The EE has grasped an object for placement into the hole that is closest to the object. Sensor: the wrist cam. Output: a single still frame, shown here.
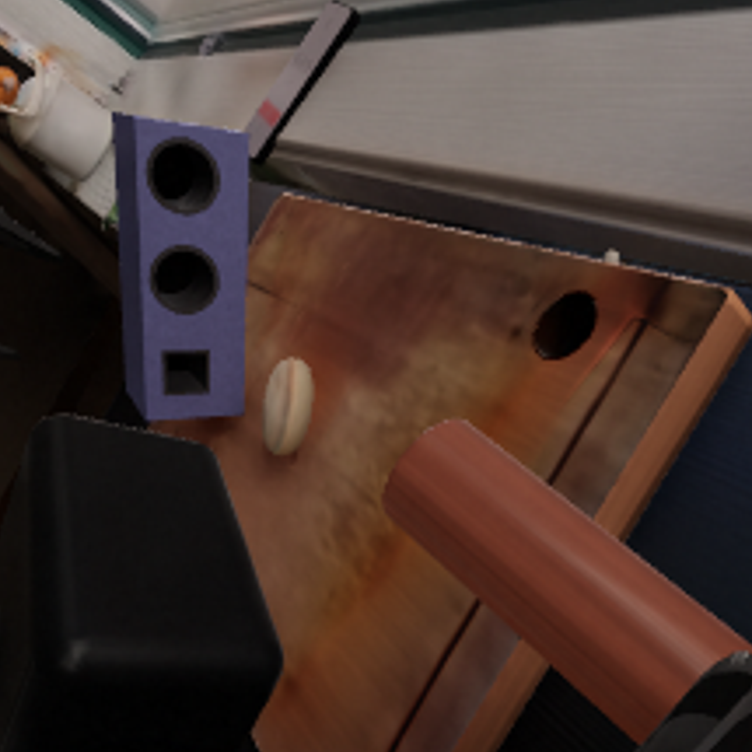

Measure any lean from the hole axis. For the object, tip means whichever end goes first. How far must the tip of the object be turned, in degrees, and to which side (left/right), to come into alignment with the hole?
15 degrees, right
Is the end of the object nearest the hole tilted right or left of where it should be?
left
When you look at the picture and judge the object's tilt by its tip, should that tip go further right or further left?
The tip should go further right.
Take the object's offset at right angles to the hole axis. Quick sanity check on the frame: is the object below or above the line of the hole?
Above
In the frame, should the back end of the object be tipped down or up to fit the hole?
up
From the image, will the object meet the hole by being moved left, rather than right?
No
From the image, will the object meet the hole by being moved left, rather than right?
No
